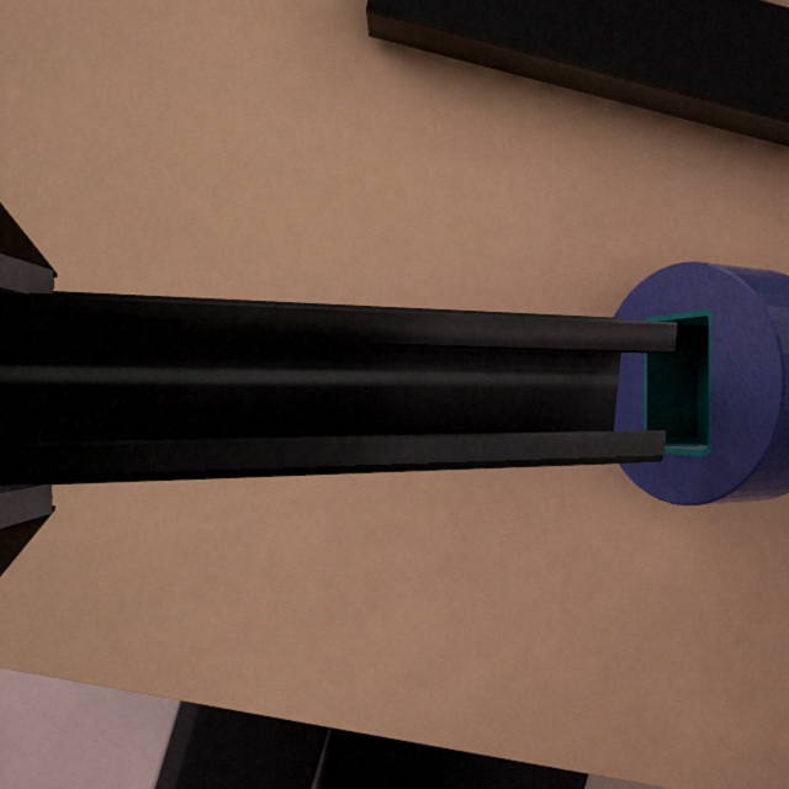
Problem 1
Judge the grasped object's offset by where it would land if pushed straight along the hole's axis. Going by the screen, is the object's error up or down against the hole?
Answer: The error is down on the screen.
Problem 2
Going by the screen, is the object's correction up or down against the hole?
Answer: The correction is up on the screen.
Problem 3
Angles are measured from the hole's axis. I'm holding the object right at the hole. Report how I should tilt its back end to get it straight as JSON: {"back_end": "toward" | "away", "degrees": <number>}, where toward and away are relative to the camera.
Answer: {"back_end": "toward", "degrees": 4}
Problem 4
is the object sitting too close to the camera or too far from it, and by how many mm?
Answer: too close to the camera, 10 mm
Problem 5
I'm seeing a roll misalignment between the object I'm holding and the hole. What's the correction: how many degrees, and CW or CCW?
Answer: 9° CCW
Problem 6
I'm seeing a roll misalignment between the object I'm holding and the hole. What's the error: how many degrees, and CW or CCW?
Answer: 9° CW
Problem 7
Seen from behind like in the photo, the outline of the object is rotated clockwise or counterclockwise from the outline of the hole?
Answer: clockwise
